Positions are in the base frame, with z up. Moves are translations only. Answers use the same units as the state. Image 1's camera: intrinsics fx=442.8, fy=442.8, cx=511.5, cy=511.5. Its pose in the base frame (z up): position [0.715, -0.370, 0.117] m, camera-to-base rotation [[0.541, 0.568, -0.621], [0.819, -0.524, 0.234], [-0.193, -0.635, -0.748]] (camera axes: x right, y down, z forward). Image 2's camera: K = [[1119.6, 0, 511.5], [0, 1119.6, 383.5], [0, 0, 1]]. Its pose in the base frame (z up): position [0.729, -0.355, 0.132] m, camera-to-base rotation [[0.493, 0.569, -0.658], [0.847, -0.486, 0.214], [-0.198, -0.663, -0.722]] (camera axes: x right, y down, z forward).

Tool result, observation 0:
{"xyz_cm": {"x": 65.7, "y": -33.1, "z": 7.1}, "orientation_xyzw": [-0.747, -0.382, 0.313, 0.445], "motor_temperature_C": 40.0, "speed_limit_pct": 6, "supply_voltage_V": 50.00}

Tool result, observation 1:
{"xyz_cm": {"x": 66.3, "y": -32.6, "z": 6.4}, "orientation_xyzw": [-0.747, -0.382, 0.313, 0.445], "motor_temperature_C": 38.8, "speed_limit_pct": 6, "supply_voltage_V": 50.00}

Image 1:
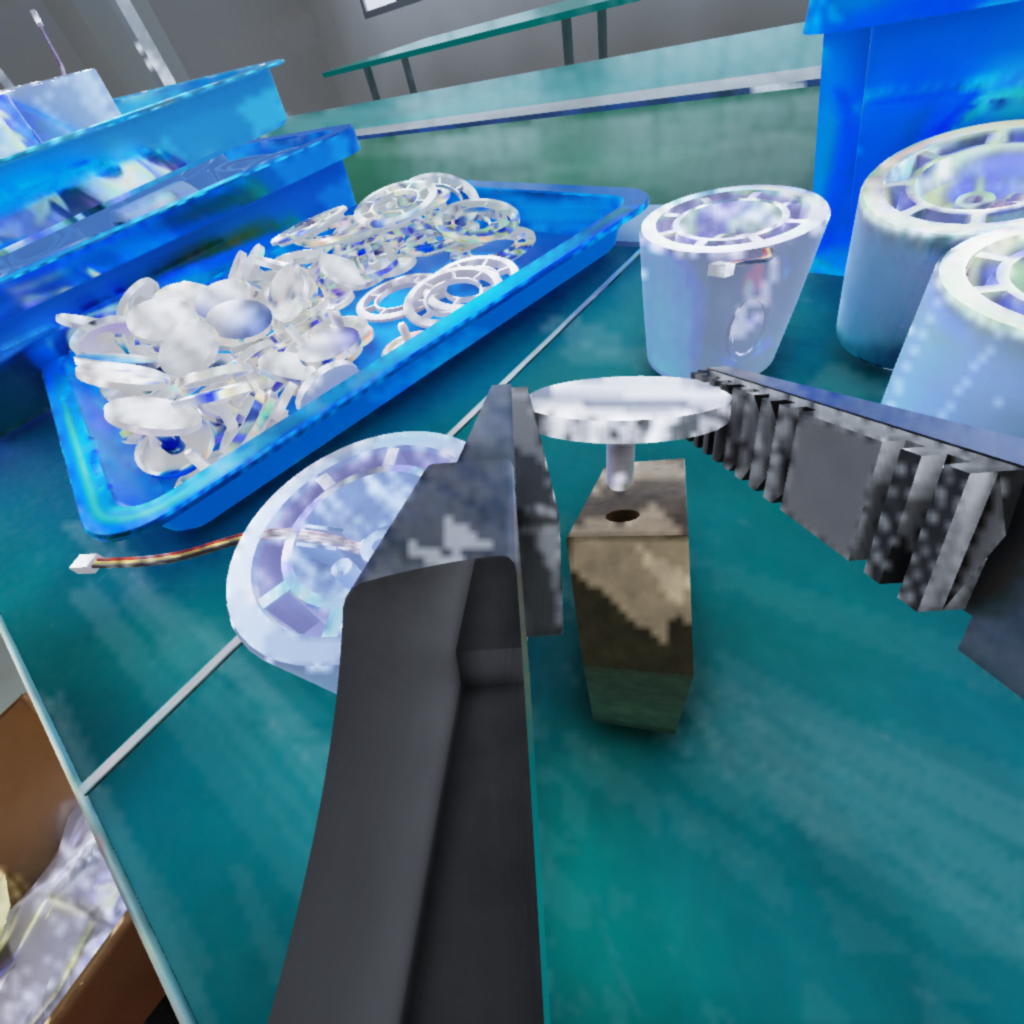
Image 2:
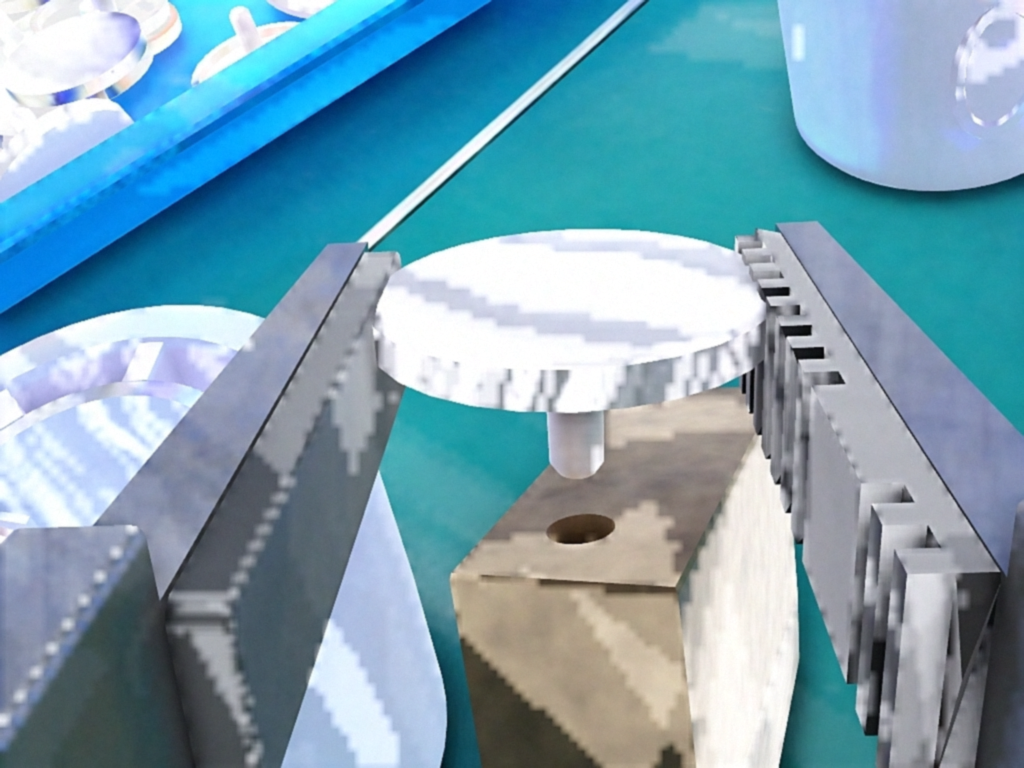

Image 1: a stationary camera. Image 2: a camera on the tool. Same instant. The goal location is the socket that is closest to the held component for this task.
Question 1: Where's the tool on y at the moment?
-32.6 cm
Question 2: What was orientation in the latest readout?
[-0.747, -0.382, 0.313, 0.445]
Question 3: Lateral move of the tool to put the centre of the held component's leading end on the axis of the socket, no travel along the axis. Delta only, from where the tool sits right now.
{"x": 0.1, "y": -0.1, "z": 0.1}
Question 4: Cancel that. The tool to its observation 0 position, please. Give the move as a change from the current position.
{"x": -0.6, "y": -0.5, "z": 0.7}
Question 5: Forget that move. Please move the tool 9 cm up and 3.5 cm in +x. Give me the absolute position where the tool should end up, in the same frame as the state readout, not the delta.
{"x": 69.8, "y": -32.6, "z": 15.4}
